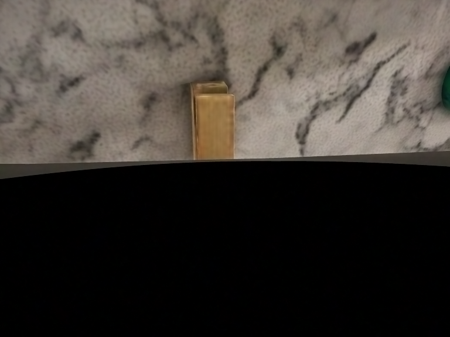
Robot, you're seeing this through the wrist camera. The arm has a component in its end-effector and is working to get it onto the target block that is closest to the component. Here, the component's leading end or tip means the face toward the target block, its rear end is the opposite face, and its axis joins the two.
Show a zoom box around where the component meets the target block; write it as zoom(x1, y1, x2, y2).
zoom(100, 20, 310, 230)
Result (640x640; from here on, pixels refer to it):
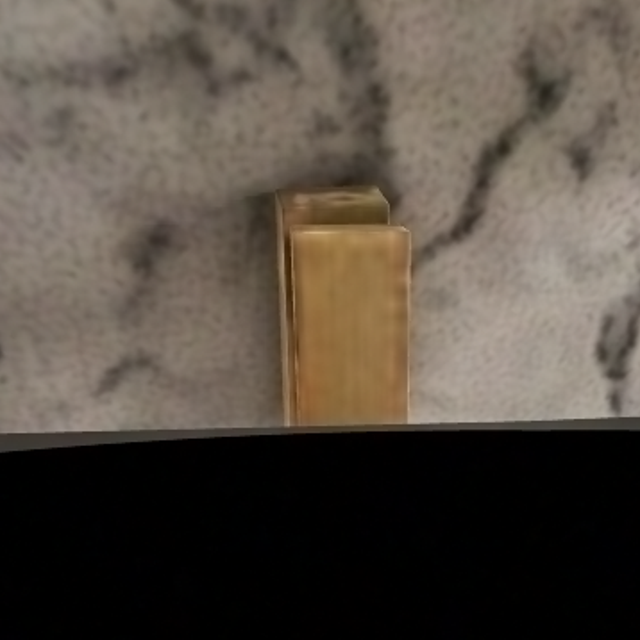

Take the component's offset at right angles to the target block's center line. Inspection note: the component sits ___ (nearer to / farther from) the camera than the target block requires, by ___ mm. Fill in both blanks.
Farther from, 2 mm

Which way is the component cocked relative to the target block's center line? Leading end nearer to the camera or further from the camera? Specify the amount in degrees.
further, 14°

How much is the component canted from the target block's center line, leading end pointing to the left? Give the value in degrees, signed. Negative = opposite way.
0
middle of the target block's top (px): [336, 353]
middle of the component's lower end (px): [347, 384]
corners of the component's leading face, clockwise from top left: [289, 224], [399, 223], [397, 520], [301, 526]
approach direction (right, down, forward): [-0.22, -0.56, 0.80]
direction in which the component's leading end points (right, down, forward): [-0.14, -0.36, 0.92]
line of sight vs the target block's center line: 29°
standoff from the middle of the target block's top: 12 mm
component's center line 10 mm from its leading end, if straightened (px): [355, 405]
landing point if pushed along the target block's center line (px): [338, 360]
